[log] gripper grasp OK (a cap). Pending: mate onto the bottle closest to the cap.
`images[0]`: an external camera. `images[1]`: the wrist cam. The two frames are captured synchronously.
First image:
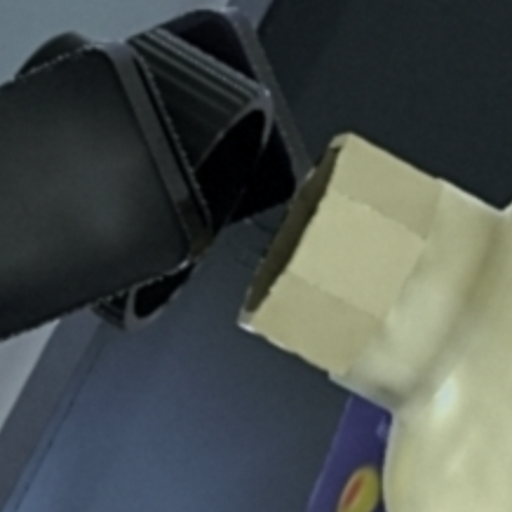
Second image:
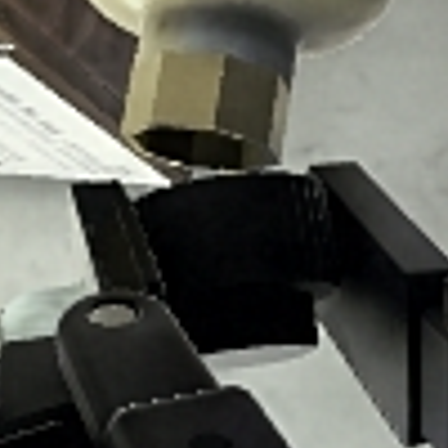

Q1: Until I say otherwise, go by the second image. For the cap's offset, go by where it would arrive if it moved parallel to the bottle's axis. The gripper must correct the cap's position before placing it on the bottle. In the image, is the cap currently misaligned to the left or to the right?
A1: To the right
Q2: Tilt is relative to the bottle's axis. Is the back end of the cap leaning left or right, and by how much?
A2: Right, 18°
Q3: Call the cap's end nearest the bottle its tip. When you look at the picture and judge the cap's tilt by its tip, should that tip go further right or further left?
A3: The tip should go further right.
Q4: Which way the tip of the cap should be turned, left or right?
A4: It should be turned to the right.
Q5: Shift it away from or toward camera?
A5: Away
